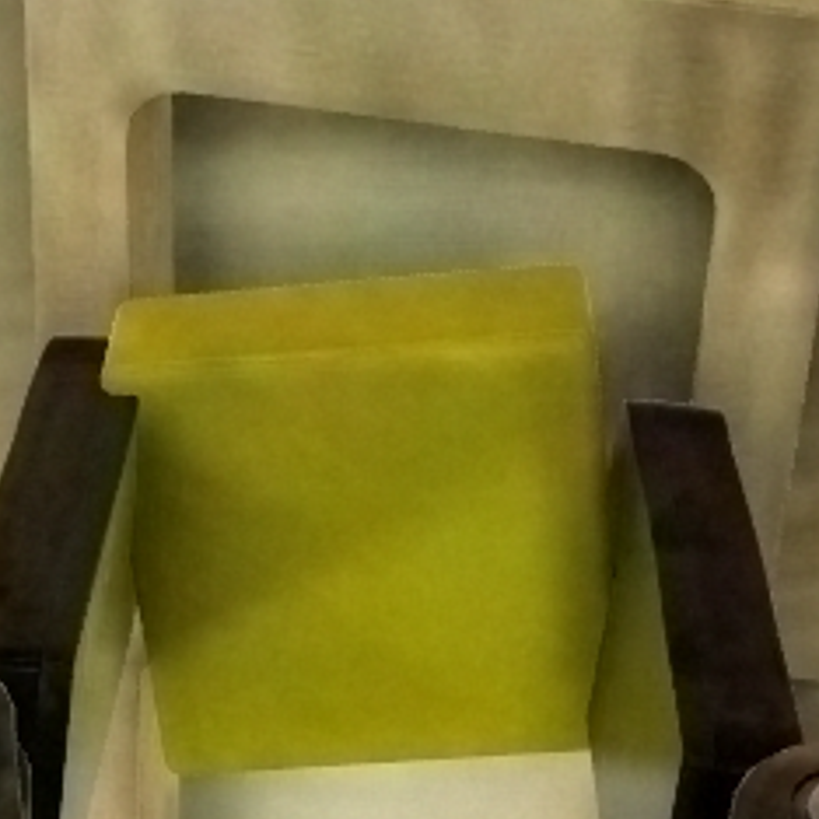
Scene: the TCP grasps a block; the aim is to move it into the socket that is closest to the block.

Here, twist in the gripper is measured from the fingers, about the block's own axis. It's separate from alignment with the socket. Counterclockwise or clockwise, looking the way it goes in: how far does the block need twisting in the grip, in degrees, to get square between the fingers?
clockwise, 12 degrees
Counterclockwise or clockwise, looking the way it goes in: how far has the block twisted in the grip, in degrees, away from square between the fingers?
counterclockwise, 12 degrees
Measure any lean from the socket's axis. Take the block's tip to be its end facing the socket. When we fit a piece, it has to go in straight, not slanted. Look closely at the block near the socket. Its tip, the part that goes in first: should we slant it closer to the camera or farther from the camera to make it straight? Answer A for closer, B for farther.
A
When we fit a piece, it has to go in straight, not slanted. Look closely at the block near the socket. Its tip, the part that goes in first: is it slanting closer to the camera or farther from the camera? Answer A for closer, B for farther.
B
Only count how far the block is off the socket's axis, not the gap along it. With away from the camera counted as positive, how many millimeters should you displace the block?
-6.5 mm
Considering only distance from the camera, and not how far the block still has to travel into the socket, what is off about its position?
It is too far from the camera
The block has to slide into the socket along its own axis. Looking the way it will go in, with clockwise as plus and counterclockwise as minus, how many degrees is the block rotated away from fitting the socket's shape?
-9°
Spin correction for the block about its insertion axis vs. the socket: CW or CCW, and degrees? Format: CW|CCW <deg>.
CW 9
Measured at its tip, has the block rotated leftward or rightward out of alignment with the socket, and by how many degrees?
Leftward, 8°
